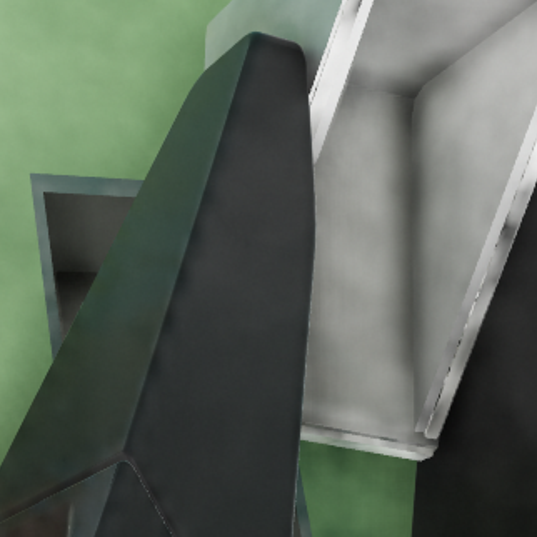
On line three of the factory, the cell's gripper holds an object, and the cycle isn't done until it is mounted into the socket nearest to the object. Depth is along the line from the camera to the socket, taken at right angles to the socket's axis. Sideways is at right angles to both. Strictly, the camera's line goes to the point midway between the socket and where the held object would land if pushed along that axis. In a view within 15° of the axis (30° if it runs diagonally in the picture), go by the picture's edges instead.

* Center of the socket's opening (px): (171, 371)
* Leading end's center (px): (309, 237)
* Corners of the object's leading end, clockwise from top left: (206, 25), (415, 78), (419, 463), (188, 422)
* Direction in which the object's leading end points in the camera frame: [-0.38, 0.40, 0.83]
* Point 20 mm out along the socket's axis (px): (282, 278)
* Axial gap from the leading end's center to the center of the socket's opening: 2.32 cm
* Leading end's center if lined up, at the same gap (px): (302, 261)
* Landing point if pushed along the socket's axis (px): (178, 349)
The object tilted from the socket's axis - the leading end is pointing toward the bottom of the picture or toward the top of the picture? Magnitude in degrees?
3° up
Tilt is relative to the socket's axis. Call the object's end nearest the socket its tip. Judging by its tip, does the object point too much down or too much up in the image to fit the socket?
up
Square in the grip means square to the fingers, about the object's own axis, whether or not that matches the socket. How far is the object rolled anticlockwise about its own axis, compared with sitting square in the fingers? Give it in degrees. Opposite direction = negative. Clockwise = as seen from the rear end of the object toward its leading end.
1
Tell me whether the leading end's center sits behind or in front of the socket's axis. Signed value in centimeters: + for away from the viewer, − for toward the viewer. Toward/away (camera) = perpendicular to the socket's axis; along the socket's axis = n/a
0.20
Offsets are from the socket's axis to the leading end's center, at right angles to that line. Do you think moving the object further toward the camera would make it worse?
No
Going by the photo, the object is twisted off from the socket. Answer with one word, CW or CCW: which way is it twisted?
CW
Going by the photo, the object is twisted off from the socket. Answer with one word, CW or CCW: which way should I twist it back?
CCW
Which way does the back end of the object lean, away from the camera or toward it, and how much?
Toward the camera, 5 degrees.
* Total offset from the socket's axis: 0.22 cm
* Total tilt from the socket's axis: 6°
